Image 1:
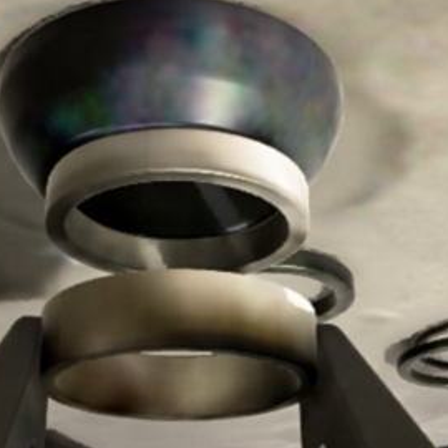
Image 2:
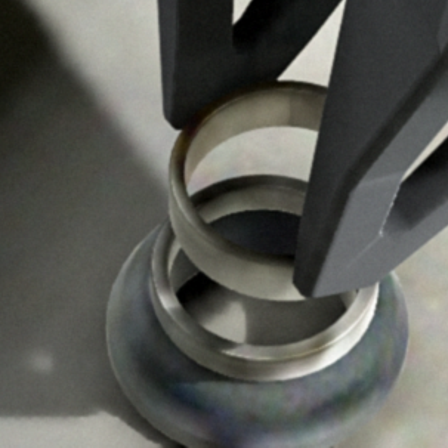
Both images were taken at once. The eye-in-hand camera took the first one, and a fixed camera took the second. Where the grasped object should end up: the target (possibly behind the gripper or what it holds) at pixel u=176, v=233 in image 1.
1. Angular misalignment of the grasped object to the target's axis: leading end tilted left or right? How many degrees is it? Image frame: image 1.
Left, 0.4°
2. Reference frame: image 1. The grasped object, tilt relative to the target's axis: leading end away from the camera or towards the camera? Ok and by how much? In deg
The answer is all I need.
Towards, 0.7°
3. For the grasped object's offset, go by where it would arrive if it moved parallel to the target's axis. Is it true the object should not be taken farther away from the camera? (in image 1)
No
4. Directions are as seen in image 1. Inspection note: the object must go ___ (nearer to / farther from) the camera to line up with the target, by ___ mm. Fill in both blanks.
Farther from, 2.8 mm
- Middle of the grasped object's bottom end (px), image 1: [178, 319]
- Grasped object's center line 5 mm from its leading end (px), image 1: [178, 357]
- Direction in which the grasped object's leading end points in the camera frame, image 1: [0.00, -0.92, 0.39]
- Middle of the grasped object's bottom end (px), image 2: [284, 206]
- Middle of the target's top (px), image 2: [265, 264]
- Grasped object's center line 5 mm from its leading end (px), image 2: [284, 186]
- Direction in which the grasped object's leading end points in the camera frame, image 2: [-0.02, 0.59, 0.80]
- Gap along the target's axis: 13.2 mm
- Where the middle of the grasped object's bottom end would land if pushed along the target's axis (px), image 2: [281, 257]
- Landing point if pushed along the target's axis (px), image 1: [179, 224]
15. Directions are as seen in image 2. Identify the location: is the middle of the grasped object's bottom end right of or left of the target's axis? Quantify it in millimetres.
Right, 2.4 mm
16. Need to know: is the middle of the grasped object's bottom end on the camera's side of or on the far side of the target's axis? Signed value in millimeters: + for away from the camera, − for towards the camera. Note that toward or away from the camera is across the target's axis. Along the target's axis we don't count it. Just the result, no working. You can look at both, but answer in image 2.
1.4
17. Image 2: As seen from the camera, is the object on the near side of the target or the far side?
far
